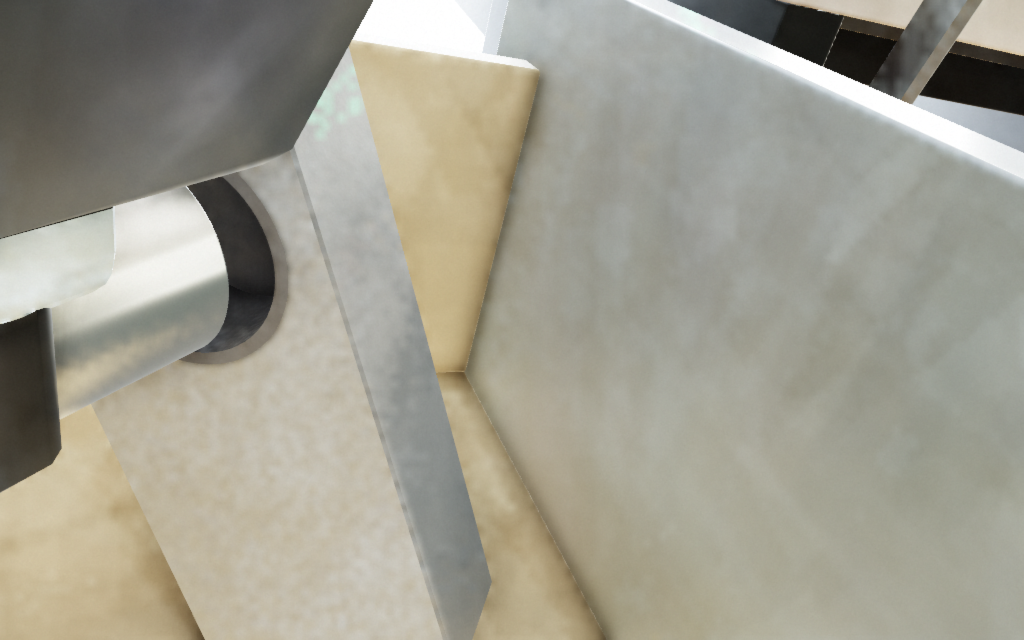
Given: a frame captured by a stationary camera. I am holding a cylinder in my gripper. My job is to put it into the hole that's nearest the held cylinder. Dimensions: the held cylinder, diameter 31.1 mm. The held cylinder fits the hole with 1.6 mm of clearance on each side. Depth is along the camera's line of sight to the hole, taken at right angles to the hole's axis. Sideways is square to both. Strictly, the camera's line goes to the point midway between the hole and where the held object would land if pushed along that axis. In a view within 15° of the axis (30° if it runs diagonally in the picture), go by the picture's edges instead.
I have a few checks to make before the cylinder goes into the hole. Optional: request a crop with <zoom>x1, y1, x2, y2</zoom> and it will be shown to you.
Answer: <zoom>0, 0, 480, 480</zoom>
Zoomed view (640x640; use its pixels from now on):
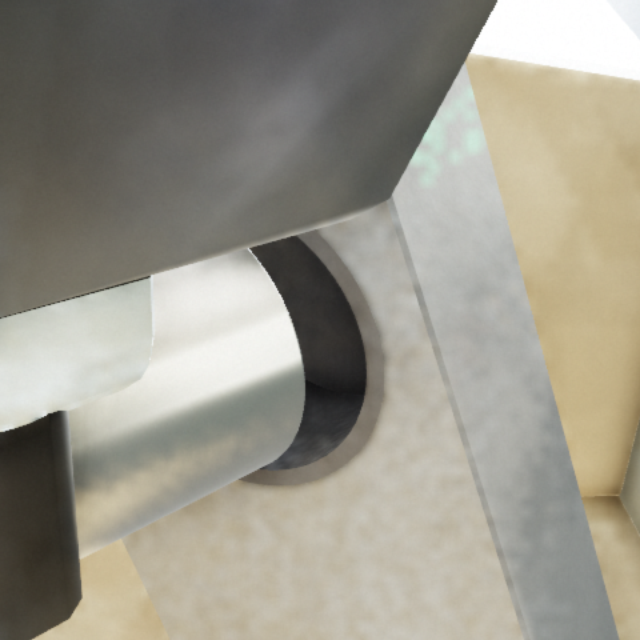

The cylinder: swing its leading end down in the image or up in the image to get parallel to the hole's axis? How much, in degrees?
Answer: up, 9 deg

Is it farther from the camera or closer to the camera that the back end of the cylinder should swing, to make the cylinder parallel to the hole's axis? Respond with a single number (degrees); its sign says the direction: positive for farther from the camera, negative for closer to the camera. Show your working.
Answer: If it were straight, the cylinder would be seen about 44° from end-on
It's seen about 55° from end-on
Its back end leans 55 - 44 = 11° farther from the camera, so its leading end points closer to the camera
Final answer: -11

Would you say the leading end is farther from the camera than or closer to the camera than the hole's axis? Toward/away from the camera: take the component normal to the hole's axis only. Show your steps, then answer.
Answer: Leading end at x=201, y=339, hole at x=230, y=340
Gap along the axis ≈ 5.0 mm
Pushed straight in, it lands at x=228, y=323
Its miss has a component of 8.1 px closer to the camera
Scale that way ≈ 6.68 px/mm
Offset = 8.1 / 6.68 = 1.2 mm
Final answer: closer

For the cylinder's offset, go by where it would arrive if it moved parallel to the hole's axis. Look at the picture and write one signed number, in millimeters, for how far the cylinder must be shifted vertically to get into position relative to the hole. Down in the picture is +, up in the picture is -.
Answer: +1.7 mm

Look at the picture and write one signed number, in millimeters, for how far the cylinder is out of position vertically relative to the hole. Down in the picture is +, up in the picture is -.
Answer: -1.7 mm

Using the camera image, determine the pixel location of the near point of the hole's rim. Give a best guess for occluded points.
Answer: x=335, y=279

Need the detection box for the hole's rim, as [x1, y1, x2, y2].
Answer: [98, 194, 365, 469]

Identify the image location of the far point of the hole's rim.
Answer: x=137, y=394

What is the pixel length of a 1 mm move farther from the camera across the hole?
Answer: 6.6

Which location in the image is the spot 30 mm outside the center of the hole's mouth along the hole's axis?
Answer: x=28, y=460
